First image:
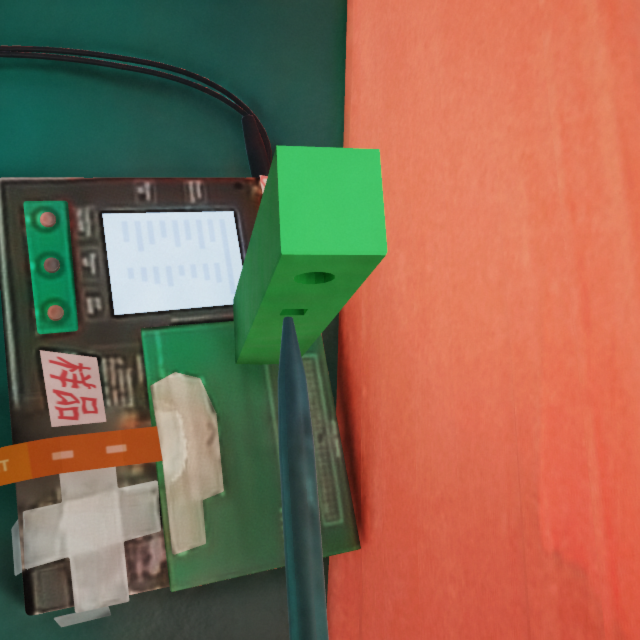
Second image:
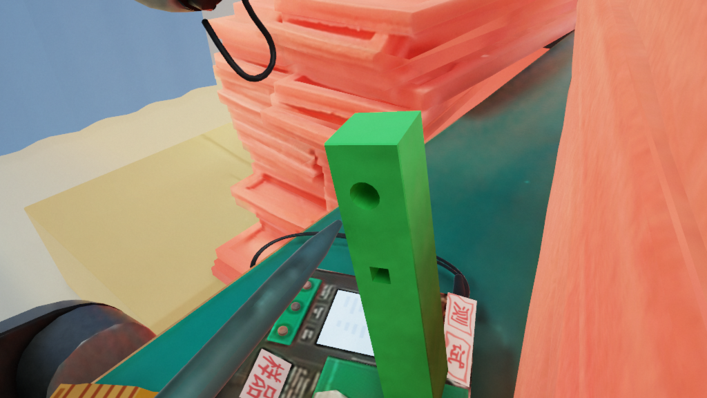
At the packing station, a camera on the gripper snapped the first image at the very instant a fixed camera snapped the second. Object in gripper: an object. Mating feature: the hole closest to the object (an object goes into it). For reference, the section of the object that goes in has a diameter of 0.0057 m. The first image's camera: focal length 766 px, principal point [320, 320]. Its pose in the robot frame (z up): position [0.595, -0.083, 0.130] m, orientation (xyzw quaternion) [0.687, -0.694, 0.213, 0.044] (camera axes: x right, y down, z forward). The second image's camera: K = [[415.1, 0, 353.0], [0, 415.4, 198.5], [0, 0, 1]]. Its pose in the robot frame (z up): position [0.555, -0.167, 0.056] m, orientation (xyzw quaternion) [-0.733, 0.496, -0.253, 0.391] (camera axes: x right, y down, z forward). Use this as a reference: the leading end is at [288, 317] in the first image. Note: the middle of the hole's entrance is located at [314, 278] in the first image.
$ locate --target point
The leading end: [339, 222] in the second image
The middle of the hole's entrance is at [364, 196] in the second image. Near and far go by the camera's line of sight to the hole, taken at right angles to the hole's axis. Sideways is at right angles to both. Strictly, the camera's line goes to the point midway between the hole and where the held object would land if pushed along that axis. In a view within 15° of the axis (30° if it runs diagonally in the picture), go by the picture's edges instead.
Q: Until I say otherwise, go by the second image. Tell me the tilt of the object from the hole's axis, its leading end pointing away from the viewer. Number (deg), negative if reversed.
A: 5
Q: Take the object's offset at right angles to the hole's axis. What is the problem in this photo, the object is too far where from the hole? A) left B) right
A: A
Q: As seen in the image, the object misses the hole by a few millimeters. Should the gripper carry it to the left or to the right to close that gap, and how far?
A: To the right, 1.5 mm
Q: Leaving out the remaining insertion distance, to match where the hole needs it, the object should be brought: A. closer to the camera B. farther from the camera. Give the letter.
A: A
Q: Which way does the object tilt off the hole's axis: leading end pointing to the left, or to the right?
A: right
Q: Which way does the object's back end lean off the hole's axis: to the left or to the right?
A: left
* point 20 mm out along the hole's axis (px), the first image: [319, 379]
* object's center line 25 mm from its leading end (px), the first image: [296, 443]
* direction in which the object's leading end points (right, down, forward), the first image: [-0.08, -0.94, 0.33]
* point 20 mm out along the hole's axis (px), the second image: [331, 244]
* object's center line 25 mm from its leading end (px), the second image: [287, 281]
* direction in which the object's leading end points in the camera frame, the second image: [0.40, -0.44, 0.81]
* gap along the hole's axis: 6.9 mm
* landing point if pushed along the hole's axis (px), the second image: [350, 207]
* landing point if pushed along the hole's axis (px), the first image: [286, 283]
